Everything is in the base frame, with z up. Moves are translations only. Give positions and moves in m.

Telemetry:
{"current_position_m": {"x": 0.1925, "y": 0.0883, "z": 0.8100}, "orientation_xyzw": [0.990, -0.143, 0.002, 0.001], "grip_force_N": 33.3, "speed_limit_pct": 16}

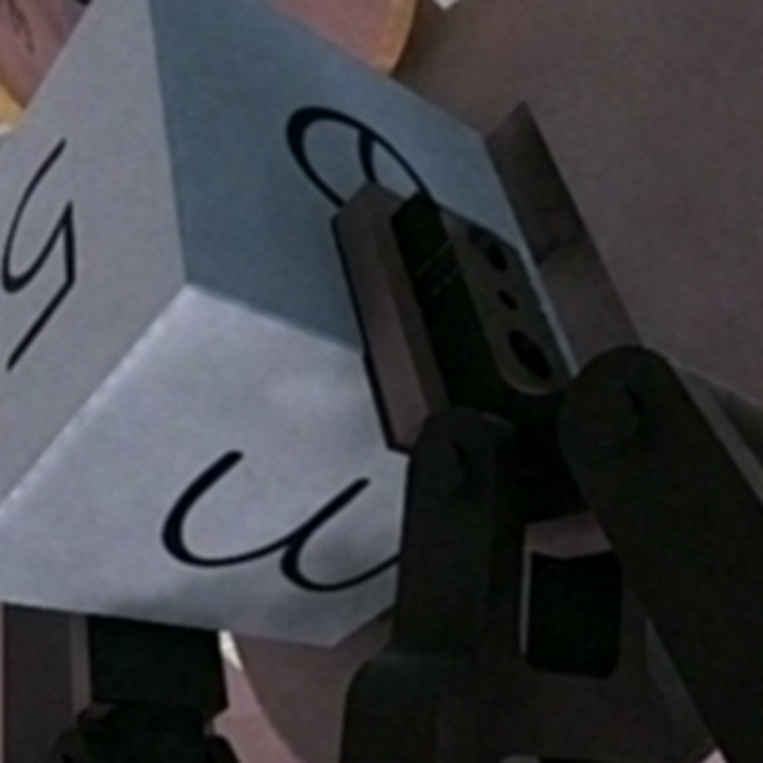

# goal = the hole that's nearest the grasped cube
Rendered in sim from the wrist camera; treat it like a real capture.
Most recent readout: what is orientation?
[0.990, -0.143, 0.002, 0.001]
